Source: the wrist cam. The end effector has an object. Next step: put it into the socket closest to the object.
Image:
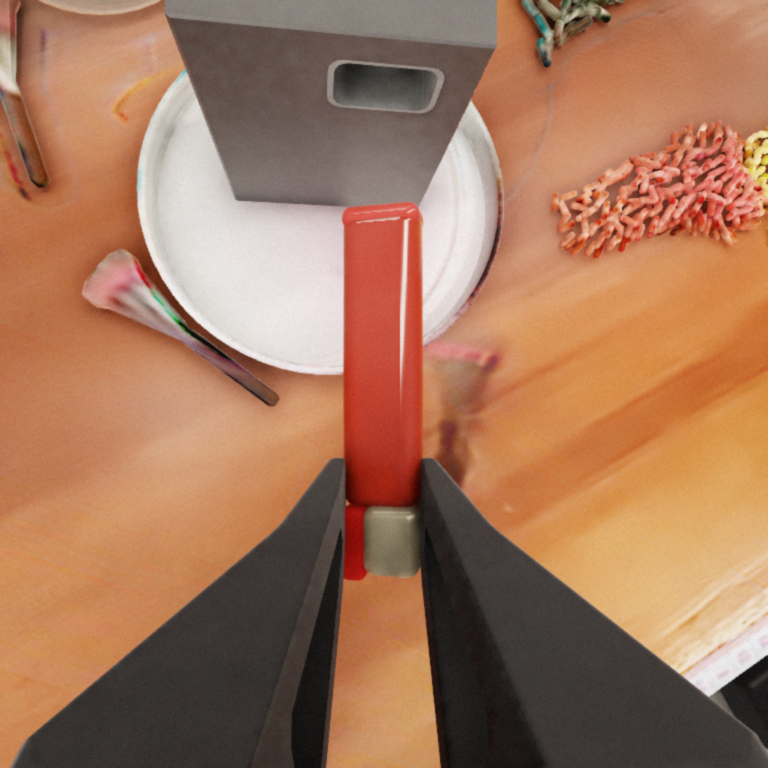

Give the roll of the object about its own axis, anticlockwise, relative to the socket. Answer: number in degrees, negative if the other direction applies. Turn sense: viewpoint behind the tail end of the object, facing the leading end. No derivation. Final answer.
21
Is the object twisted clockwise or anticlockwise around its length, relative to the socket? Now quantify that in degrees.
Anticlockwise, 21°
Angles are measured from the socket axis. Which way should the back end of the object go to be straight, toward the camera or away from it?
Toward the camera, by 2°.
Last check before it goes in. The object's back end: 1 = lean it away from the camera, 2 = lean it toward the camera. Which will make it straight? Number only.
2
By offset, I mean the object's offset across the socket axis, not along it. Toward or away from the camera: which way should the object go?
Toward the camera
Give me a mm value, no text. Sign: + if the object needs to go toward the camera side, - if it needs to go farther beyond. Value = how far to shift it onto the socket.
5
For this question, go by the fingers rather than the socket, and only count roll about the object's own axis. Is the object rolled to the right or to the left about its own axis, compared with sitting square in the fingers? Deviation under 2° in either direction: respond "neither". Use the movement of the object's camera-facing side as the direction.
Left
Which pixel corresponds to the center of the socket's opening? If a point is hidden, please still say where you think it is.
(384, 88)
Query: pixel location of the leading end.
(383, 209)
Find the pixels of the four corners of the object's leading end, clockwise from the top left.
(339, 204), (416, 197), (424, 213), (352, 219)
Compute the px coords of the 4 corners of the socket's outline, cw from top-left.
(334, 61), (441, 71), (426, 111), (332, 104)
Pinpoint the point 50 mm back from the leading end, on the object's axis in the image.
(383, 432)
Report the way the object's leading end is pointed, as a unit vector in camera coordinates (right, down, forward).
[0.00, -1.00, 0.02]
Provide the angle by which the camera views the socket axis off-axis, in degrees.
57°
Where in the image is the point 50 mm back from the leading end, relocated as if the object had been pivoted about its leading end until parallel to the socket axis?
(381, 432)
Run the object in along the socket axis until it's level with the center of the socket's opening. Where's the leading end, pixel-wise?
(383, 101)
